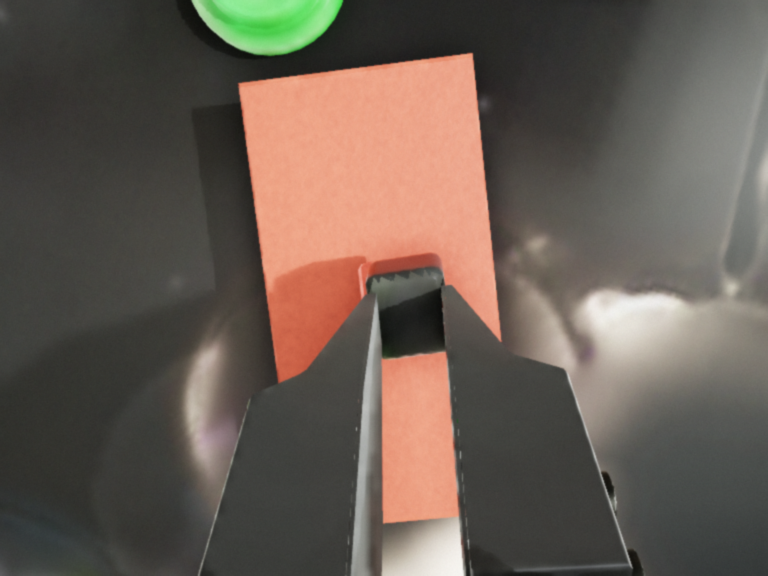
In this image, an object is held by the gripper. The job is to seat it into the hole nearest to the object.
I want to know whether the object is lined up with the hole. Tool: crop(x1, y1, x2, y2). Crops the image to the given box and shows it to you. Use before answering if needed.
crop(310, 190, 510, 390)
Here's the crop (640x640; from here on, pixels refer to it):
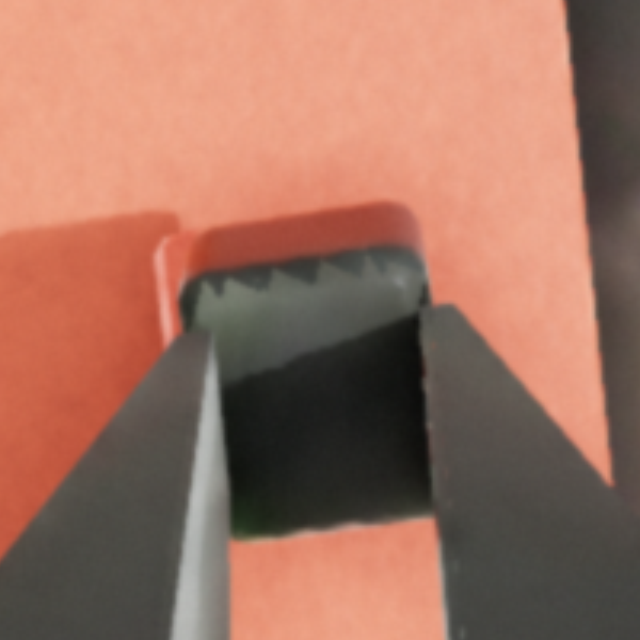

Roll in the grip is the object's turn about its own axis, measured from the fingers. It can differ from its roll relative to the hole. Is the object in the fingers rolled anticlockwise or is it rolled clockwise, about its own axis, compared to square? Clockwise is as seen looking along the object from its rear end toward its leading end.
Anticlockwise

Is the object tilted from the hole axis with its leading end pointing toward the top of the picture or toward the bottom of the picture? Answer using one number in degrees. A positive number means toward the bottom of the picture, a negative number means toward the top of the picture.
-12

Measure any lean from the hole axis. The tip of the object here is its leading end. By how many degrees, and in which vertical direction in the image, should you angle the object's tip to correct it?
12° down
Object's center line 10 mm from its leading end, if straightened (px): (317, 358)

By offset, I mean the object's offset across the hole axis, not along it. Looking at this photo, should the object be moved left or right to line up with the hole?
It should be moved left.

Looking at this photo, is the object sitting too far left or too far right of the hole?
It's sitting too far right.
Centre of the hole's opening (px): (284, 355)
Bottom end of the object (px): (320, 333)

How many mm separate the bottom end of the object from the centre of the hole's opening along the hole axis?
Unclear when looking along the axis: about 8 to 23 mm. A side view would settle it.

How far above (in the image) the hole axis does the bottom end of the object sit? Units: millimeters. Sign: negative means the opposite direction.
3.2

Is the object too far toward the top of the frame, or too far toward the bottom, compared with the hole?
Too far toward the top

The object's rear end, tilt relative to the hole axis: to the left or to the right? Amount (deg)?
Right, 1°
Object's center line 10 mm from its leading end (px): (319, 400)
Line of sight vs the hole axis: 8°
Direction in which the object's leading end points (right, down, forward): [0.04, -0.31, 0.95]

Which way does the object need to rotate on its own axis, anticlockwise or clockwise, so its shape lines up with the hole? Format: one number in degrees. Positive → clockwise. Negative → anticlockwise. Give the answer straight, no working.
3

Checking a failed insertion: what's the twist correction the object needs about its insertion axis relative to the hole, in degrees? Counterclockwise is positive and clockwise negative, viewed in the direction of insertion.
-3°
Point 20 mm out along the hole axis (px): (273, 406)
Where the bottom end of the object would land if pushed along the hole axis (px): (323, 300)
